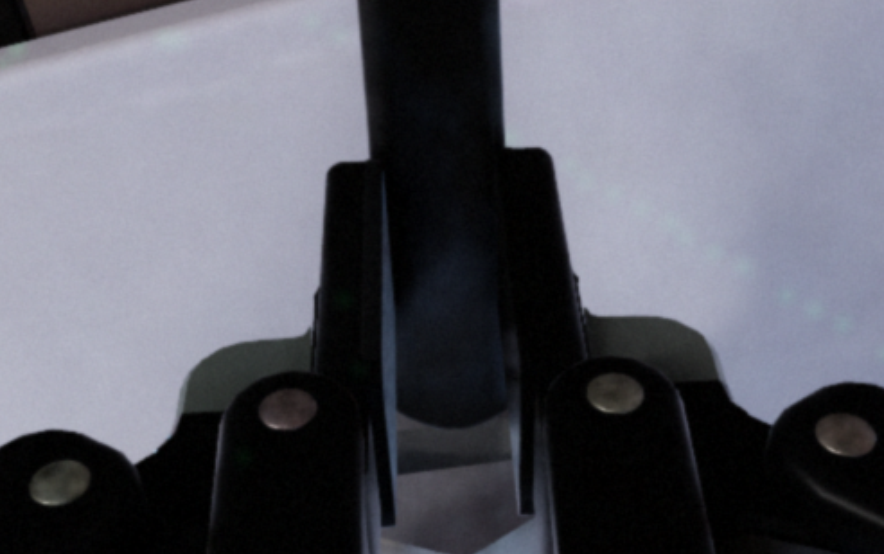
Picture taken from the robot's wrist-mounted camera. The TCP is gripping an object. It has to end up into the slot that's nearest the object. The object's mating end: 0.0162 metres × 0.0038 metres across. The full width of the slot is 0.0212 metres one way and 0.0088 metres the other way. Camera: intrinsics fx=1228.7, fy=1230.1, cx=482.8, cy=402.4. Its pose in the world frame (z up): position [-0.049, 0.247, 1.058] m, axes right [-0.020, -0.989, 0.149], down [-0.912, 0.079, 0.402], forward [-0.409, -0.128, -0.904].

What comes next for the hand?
Twist the object 11° counterclockwise, as seen from its rear end. Then push it straight in.
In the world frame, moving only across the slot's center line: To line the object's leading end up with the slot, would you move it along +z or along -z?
+z
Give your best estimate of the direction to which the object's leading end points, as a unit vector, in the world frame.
[-0.97, -0.04, -0.26]
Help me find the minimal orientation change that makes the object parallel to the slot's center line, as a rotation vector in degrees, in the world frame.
[0, 0, 0]
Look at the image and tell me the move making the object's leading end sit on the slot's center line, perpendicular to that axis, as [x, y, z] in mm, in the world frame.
[-0.5, 1.7, 1.4]
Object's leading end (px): (452, 425)
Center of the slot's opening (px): (442, 446)
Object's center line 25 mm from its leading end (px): (444, 265)
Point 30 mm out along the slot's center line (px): (429, 252)
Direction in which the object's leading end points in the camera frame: [0.02, 0.78, 0.63]
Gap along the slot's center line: 2.2 mm
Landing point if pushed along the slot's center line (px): (453, 438)
